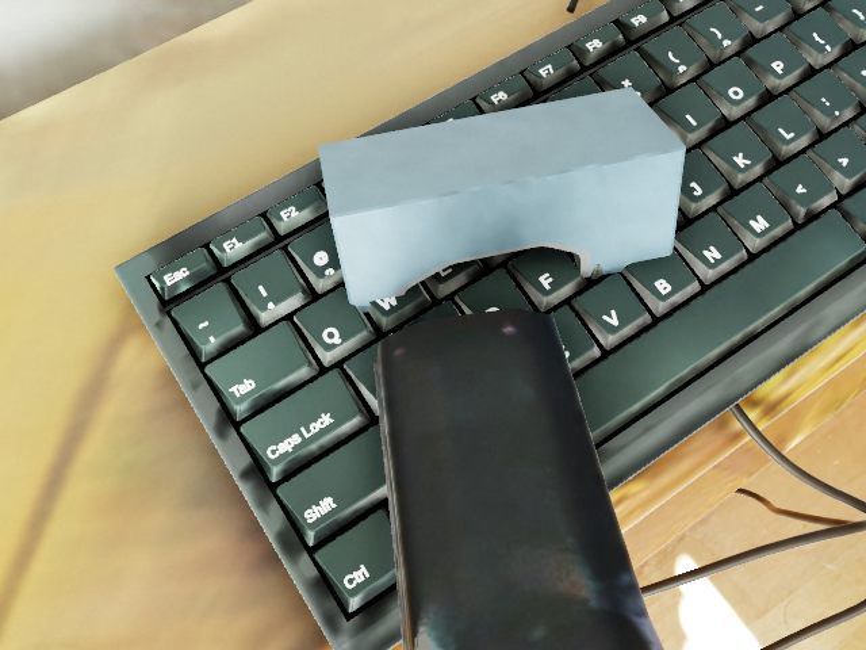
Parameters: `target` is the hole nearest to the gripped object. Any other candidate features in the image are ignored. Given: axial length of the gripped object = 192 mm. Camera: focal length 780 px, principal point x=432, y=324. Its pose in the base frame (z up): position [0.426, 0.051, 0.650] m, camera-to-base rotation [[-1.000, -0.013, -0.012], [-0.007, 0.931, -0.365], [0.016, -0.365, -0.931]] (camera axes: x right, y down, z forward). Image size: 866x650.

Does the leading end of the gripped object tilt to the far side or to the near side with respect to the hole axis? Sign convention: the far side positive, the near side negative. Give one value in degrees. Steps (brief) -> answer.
Leading end at x=460, y=327
50 mm back along its center line: x=489, y=481
If it were straight, that would be at x=508, y=467
The difference has a component of 8.1 px to the far side
At about 2.64 px/mm, that's 8.1 / 2.64 = 3.1 mm
Its rear end leans asin(3.1 / 50) = 4° that way, so its leading end points to the near side
Final answer: -4
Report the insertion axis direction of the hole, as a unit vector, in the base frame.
[0.19, -0.87, -0.46]
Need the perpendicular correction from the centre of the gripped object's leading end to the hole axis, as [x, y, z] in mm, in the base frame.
[-11.5, -2.9, 0.7]
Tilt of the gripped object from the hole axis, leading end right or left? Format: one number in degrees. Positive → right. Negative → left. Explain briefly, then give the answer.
Leading end at x=460, y=327
50 mm back along its center line: x=489, y=481
If it were straight, that would be at x=508, y=467
The difference has a component of 23.0 px left
At about 4.34 px/mm, that's 23.0 / 4.34 = 5.3 mm
Its rear end leans asin(5.3 / 50) = 6° that way, so its leading end points right
Final answer: 6
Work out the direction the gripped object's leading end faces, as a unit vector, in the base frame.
[0.11, -0.92, -0.39]
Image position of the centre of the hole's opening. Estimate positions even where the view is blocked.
x=488, y=282
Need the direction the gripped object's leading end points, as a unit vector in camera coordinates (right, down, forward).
[-0.11, -0.71, 0.69]
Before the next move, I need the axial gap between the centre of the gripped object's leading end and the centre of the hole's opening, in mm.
16.0
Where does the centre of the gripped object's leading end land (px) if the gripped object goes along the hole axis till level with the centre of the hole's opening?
x=449, y=291
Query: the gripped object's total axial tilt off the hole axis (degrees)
7
